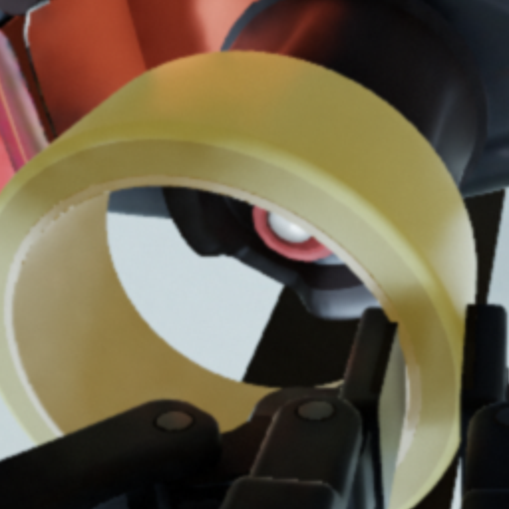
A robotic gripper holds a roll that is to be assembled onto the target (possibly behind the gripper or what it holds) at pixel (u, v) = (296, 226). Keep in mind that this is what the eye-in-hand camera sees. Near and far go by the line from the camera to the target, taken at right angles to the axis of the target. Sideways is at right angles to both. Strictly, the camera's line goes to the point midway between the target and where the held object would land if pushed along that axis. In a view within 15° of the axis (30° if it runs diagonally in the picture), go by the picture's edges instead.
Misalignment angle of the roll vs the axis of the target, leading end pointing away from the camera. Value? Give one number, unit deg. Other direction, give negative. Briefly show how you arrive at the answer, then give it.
If it were straight, the roll would be seen about 45° from end-on
It's seen about 32° from end-on
Its back end leans 45 - 32 = 13° toward the camera, so its leading end points away from the camera
So: 13

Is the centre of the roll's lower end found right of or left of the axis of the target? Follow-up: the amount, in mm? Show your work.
Leading end at (261, 254), target at (296, 226)
Gap along the axis ≈ 11.6 mm
Pushed straight on, it lands at (276, 224)
Its miss has a component of 18.9 px left
Scale that way ≈ 4.21 px/mm
Offset = 18.9 / 4.21 = 4.5 mm
So: 4.5 mm left

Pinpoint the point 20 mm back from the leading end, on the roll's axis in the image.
(239, 298)

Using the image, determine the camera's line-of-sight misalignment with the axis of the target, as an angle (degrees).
42

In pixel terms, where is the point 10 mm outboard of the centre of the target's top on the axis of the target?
(284, 252)

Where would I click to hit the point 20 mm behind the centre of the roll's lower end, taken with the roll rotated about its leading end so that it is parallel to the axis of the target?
(232, 312)
